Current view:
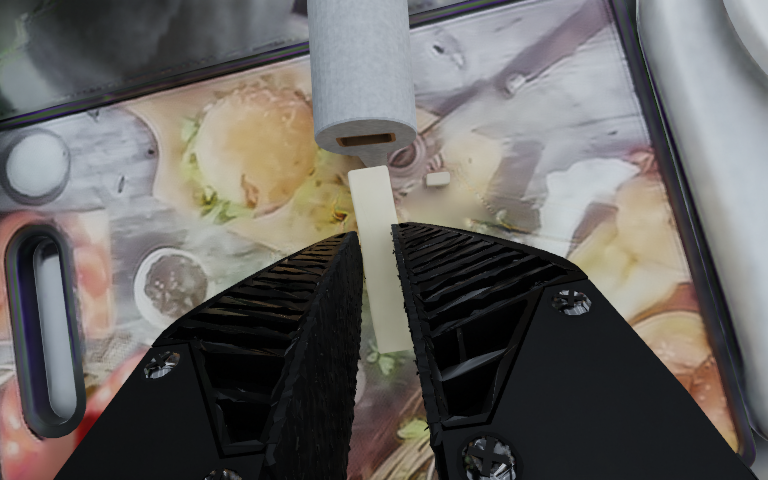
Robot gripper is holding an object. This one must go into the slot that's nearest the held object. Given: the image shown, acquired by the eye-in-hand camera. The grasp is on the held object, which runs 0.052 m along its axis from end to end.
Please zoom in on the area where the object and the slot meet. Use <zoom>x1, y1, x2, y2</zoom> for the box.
<zoom>290, 100, 560, 370</zoom>
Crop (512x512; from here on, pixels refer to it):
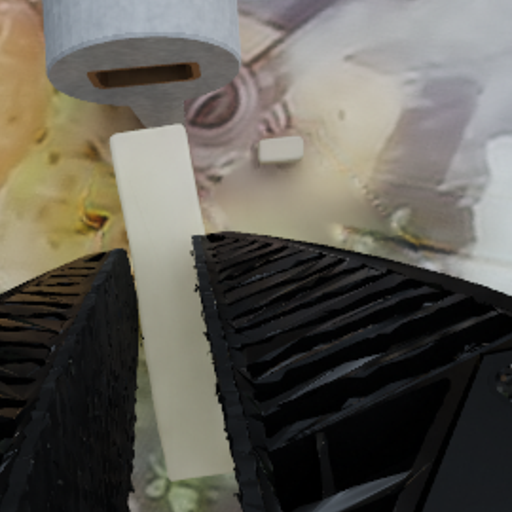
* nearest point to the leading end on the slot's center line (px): (148, 133)
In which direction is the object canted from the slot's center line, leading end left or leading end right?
left
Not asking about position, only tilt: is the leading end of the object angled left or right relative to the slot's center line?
left
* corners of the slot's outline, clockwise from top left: (93, 72), (190, 62), (193, 79), (102, 87)
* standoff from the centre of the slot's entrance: 9.0 mm
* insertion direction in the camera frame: [-0.07, -1.00, 0.07]
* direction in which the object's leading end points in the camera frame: [-0.17, -0.99, 0.04]
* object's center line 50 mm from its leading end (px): (202, 461)
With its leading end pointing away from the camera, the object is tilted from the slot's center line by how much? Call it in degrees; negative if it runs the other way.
-2
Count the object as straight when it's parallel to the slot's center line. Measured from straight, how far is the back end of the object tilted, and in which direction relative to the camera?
2°, away from the camera
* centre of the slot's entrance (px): (144, 76)
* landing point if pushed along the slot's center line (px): (143, 71)
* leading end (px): (146, 129)
